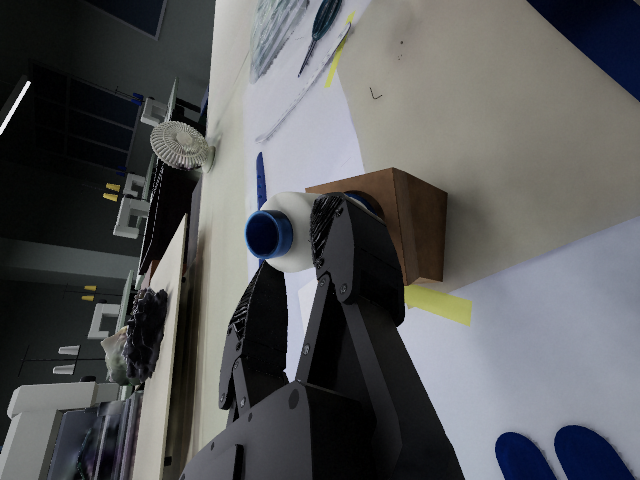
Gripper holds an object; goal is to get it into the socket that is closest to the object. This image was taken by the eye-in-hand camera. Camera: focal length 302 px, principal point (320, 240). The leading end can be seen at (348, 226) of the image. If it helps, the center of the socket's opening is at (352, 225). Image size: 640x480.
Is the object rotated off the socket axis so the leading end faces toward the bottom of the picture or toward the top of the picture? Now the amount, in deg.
0°
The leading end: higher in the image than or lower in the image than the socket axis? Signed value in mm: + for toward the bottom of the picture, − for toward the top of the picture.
0.6
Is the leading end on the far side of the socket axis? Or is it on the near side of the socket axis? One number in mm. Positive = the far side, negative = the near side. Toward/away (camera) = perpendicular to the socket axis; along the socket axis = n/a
2.8
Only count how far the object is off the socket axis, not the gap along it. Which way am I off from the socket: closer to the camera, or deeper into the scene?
Deeper into the scene.
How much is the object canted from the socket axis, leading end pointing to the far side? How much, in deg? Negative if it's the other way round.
0
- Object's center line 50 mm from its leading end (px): (318, 229)
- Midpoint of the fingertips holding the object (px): (296, 228)
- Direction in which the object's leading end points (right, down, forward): [0.53, -0.09, 0.84]
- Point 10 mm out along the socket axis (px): (347, 225)
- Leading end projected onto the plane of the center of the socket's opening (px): (349, 226)
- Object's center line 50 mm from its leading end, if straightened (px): (318, 229)
